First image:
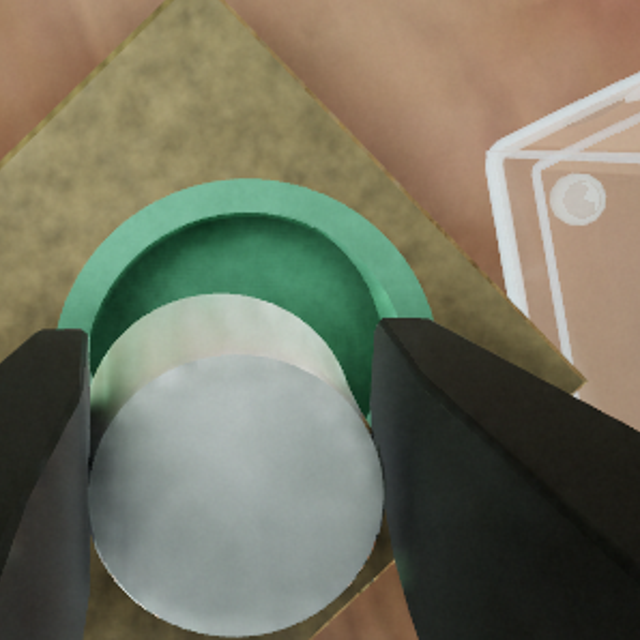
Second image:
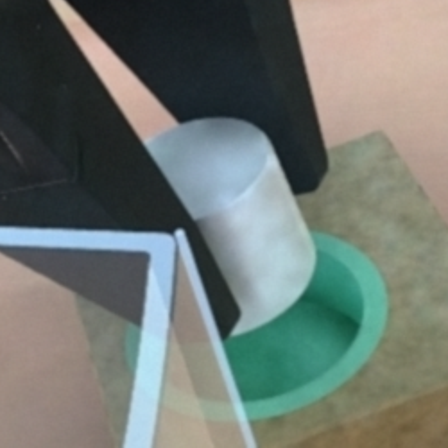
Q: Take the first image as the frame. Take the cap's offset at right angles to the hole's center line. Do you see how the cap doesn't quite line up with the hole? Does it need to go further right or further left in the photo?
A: It needs to go further right.

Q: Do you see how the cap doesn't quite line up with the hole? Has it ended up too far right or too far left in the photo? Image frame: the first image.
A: It's ended up too far left.

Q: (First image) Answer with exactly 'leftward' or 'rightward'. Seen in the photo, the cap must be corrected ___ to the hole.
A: rightward

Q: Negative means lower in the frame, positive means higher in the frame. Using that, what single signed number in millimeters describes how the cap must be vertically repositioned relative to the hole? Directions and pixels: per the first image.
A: +3.7 mm

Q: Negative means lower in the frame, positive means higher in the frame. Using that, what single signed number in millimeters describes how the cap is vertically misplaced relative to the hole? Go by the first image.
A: -3.7 mm

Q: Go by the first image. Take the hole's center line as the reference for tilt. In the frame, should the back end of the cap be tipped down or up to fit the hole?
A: up

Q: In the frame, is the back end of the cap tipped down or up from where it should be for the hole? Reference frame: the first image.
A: down
